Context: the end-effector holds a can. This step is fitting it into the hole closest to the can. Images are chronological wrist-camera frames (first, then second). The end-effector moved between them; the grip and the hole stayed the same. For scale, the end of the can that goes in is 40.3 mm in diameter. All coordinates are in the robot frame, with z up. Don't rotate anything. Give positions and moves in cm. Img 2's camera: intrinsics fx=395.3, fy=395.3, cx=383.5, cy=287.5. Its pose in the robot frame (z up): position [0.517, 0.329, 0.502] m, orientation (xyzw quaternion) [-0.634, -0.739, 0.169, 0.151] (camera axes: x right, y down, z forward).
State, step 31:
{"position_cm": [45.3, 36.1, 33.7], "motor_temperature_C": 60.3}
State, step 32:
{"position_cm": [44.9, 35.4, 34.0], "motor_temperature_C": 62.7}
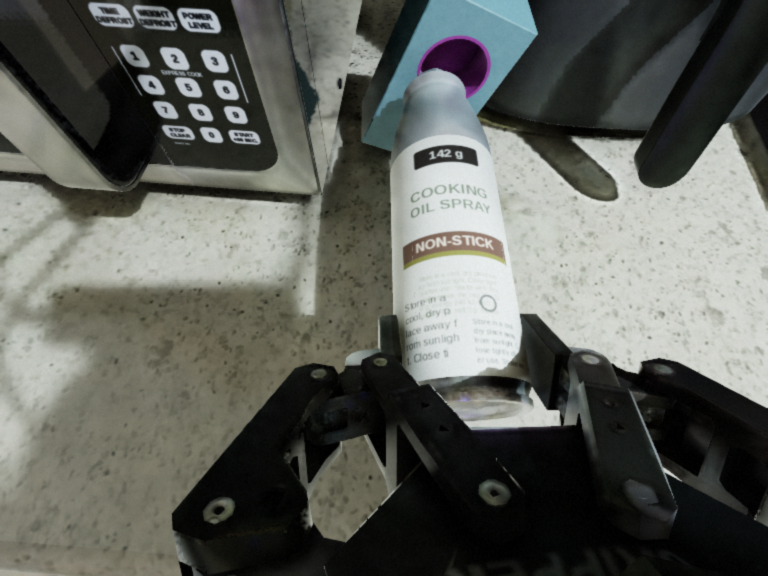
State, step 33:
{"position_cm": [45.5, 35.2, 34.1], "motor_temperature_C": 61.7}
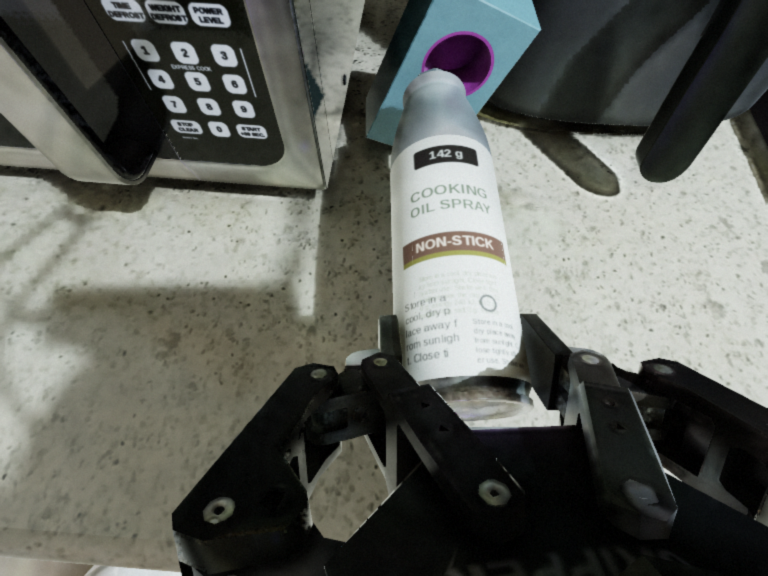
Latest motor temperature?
61.7 C
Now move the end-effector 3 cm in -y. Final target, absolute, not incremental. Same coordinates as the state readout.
[45.5, 32.2, 34.1]
